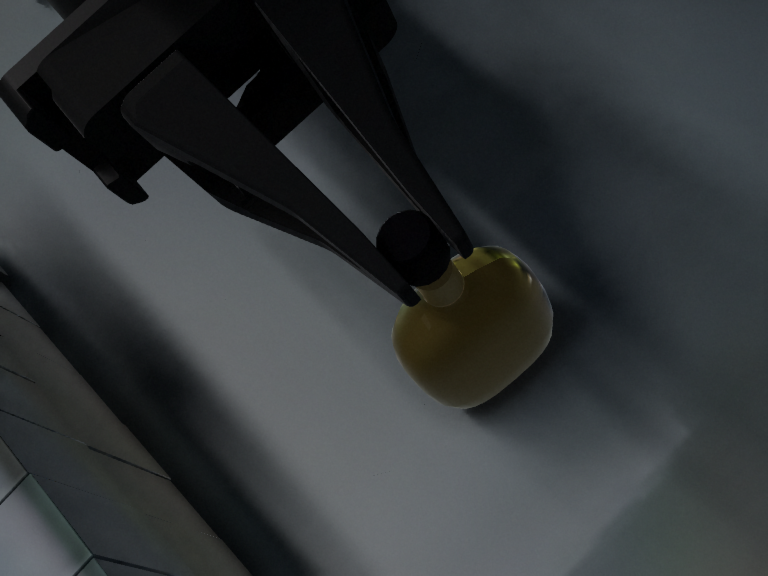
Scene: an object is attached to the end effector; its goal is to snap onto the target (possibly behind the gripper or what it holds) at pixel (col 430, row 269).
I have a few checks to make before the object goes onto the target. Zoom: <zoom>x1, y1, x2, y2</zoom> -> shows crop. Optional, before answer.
<zoom>360, 220, 460, 320</zoom>
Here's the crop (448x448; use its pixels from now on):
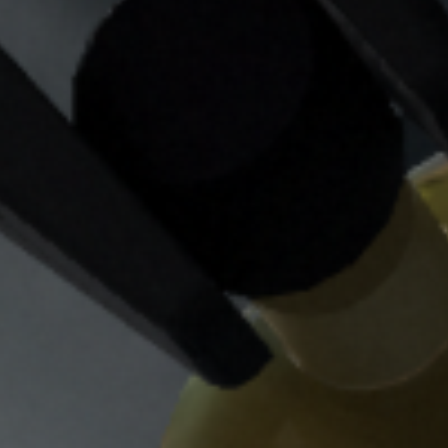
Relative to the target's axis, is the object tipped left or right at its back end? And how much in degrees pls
2 deg left
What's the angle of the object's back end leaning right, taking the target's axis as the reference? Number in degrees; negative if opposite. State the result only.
-2
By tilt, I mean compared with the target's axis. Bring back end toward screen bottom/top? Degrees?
Toward screen bottom, 2°
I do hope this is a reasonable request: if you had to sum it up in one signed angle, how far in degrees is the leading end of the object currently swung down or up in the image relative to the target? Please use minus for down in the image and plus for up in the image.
-2°
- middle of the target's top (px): (316, 222)
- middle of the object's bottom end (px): (279, 177)
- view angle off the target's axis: 28 deg
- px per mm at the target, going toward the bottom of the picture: 16.2
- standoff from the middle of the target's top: 6.9 mm
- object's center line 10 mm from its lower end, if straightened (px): (226, 106)
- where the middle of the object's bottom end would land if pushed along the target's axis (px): (313, 223)
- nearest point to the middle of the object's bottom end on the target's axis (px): (282, 176)
